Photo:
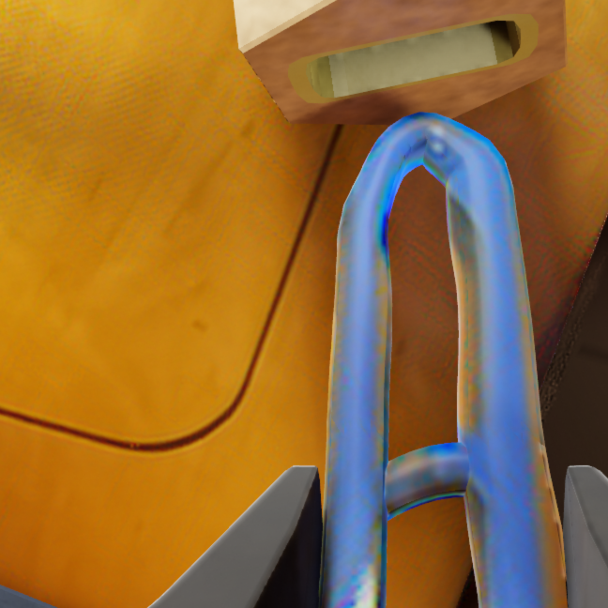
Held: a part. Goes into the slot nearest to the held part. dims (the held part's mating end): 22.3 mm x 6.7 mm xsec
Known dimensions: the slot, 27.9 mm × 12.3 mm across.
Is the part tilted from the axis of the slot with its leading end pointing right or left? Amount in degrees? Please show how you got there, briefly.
Leading end at [425, 121]
50 mm back along its center line: [433, 532]
If it were straight, that would be at [497, 533]
The difference has a component of 61.6 px left
At about 9.33 px/mm, that's 61.6 / 9.33 = 6.6 mm
Its rear end leans asin(6.6 / 50) = 8° that way, so its leading end points right
So: right, 8°

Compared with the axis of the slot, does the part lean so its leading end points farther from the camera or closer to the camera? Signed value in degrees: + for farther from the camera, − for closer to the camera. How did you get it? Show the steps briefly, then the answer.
If it were straight, the part would be seen about 67° from end-on
It's seen about 59° from end-on
Its rear end leans 67 - 59 = 8° closer to the camera, so its leading end points farther from the camera
So: 8

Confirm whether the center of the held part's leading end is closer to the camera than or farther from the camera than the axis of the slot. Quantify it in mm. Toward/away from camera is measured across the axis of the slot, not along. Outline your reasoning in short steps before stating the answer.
Leading end at [425, 121], slot at [414, 60]
Gap along the axis ≈ 8.5 mm
Pushed straight in, it lands at [415, 60]
Its miss has a component of 0.6 px farther from the camera
Scale that way ≈ 3.49 px/mm
Offset = 0.6 / 3.49 = 0.2 mm
So: farther, 0.2 mm

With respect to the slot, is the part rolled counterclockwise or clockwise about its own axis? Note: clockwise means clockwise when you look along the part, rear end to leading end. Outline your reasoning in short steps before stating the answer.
Across its leading end, its midline runs from [394, 121] to [456, 120]
Matched to the slot, that would run from [394, 124] to [456, 118]
So it's rolled about 9° clockwise
So: clockwise

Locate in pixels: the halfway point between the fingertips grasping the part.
[442, 514]
